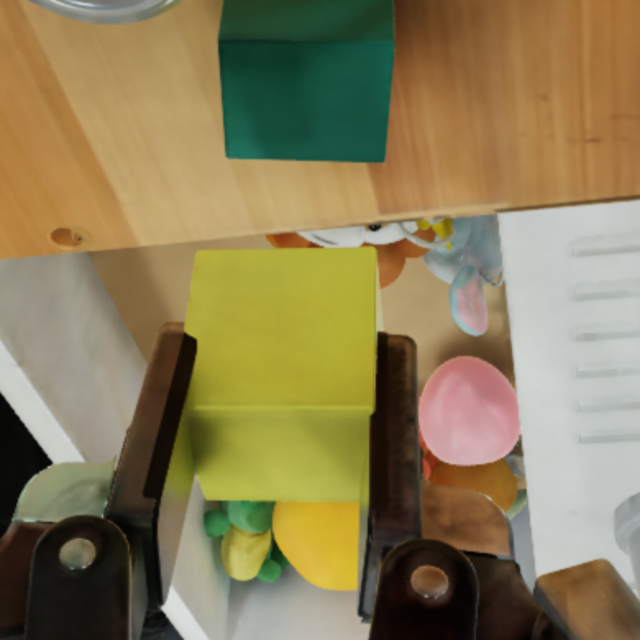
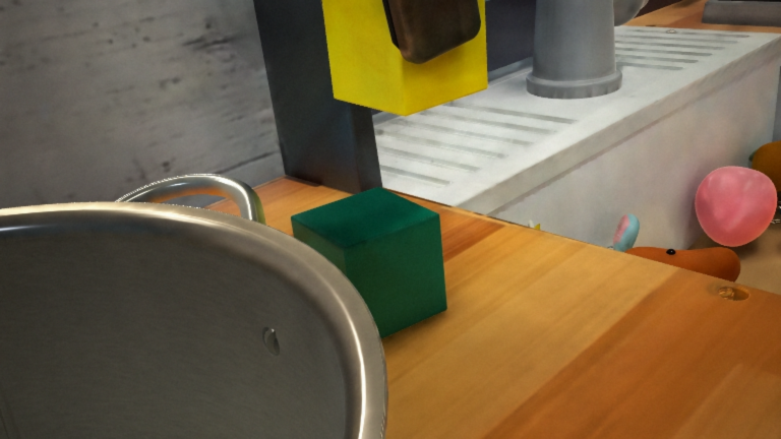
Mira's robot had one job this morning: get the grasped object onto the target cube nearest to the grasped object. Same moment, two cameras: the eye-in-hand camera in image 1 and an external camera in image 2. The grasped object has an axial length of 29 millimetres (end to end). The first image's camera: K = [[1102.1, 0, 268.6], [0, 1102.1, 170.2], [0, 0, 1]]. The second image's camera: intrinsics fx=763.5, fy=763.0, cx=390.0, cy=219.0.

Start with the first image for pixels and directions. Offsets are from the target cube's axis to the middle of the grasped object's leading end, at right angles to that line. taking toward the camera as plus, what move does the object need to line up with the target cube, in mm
+17.9 mm
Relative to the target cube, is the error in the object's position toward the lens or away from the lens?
Away from the lens
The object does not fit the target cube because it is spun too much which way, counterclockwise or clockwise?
counterclockwise
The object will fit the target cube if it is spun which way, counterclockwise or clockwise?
clockwise
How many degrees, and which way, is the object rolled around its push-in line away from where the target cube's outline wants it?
6° counterclockwise.
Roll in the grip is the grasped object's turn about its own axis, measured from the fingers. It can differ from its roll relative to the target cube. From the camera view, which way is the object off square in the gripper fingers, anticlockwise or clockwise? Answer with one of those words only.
anticlockwise
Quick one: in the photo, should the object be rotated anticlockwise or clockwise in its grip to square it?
It should be rotated clockwise in its grip.
